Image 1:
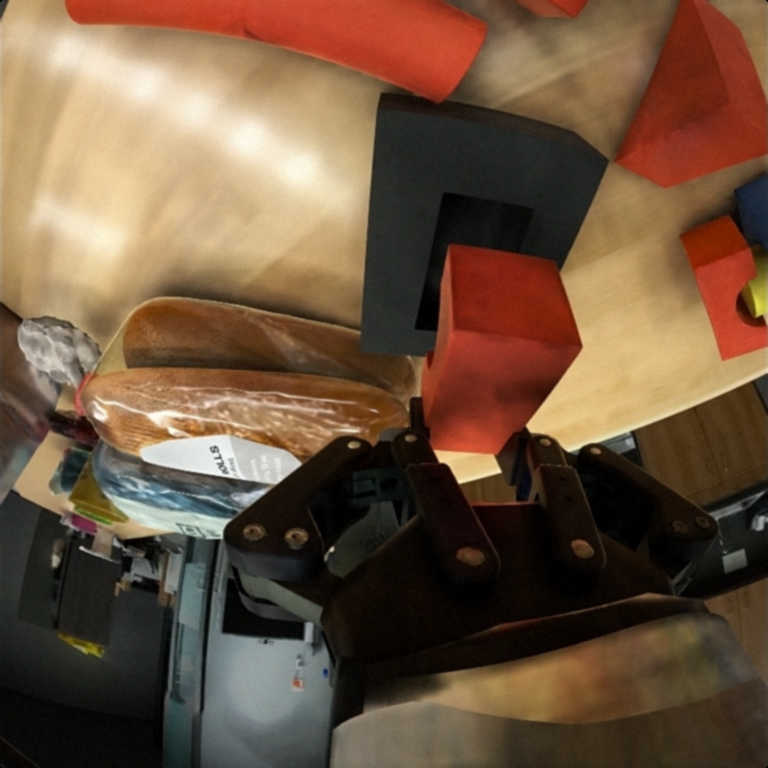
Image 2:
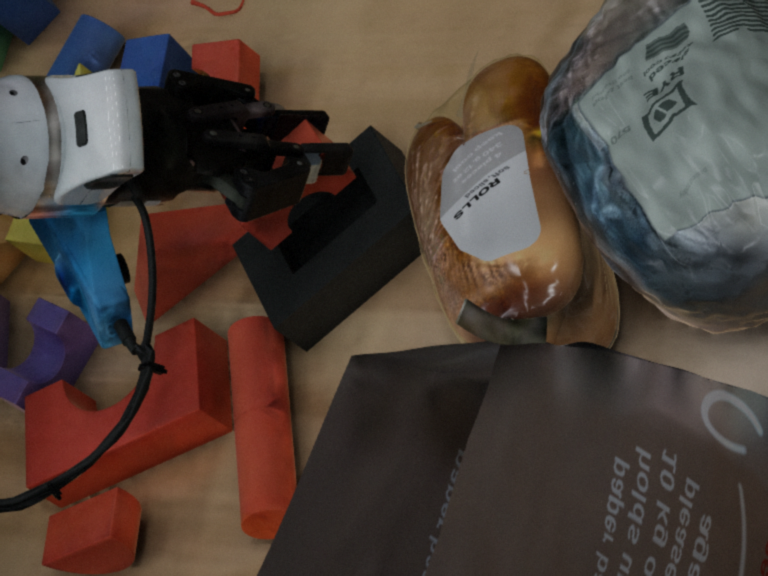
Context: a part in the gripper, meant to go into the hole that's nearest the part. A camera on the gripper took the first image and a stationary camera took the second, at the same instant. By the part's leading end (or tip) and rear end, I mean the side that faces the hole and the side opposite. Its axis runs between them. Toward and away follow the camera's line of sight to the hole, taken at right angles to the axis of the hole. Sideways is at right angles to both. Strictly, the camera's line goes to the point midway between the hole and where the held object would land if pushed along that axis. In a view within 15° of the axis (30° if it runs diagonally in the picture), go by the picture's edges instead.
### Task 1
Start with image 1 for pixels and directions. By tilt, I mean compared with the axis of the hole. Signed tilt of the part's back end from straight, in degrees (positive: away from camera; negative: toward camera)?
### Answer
+2°
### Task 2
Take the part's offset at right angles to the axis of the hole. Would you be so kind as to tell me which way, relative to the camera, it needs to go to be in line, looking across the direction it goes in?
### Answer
Toward the camera
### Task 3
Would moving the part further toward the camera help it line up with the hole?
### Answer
Yes
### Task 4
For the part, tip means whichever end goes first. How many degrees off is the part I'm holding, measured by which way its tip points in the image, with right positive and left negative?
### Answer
4°
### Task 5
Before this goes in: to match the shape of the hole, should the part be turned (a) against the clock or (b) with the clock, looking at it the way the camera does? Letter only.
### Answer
b
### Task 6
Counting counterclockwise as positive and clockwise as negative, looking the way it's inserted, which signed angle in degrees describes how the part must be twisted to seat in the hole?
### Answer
-3°
